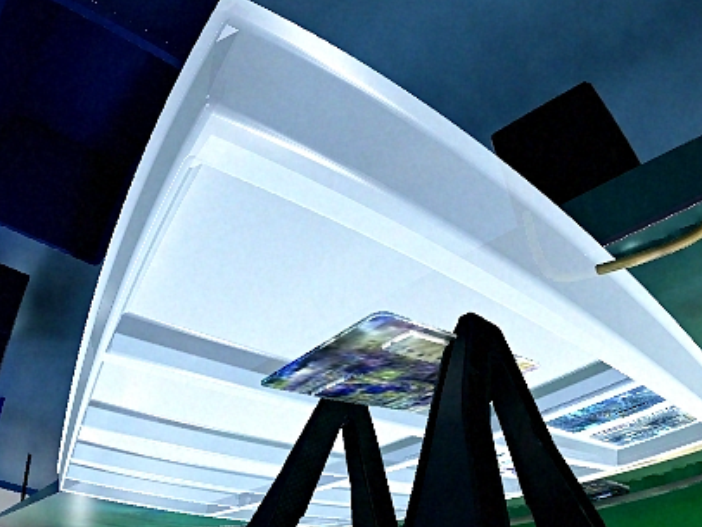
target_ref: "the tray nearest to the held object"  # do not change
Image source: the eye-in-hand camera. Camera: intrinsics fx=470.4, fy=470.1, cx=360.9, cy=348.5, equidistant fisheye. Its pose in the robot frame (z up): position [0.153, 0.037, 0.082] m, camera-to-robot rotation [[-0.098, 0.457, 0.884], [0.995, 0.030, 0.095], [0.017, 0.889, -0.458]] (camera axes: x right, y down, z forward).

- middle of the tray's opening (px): [403, 370]
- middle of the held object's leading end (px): [402, 373]
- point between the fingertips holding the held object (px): [408, 366]
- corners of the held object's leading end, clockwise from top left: [257, 382], [379, 307], [543, 364], [414, 410]
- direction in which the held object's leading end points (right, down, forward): [-0.04, -0.92, 0.38]
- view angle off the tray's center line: 66°
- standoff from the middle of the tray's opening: 4.5 mm
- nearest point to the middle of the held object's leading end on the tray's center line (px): [404, 384]
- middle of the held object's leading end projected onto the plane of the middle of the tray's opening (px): [401, 360]
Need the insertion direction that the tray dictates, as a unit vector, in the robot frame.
[0.00, 0.00, -1.00]
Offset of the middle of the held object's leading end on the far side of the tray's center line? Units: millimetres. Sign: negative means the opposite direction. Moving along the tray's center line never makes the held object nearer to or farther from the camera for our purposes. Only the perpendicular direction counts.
-7.8
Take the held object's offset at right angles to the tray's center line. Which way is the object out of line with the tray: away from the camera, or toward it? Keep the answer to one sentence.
It is out of line toward the camera.
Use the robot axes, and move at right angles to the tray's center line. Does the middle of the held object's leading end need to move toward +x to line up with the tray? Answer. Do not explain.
yes
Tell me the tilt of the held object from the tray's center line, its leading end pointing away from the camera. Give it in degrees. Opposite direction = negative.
-5
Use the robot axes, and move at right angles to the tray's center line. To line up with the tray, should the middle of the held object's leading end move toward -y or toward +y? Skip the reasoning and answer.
+y
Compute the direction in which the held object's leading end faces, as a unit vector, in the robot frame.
[-0.08, -0.04, -1.00]
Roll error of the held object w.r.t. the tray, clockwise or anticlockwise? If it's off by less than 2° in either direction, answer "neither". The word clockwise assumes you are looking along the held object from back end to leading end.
neither
